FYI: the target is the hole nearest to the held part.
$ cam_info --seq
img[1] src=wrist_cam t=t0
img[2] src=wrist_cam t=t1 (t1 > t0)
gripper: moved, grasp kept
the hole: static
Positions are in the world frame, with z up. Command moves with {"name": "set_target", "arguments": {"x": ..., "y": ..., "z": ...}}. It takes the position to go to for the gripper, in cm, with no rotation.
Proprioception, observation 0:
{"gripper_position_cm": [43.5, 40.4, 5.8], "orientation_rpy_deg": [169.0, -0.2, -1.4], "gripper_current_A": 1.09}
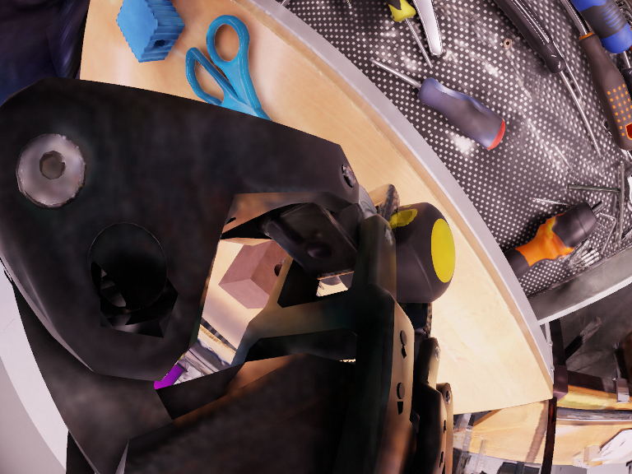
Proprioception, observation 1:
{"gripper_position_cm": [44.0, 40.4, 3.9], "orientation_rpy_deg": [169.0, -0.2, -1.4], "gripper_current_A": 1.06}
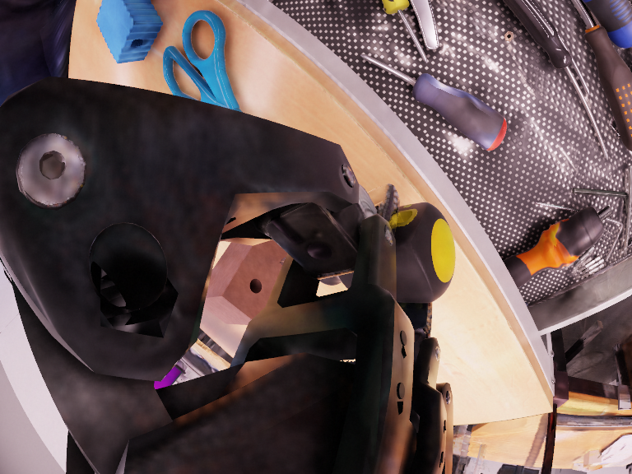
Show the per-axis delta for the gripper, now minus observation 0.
[0.5, 0.0, -1.9]
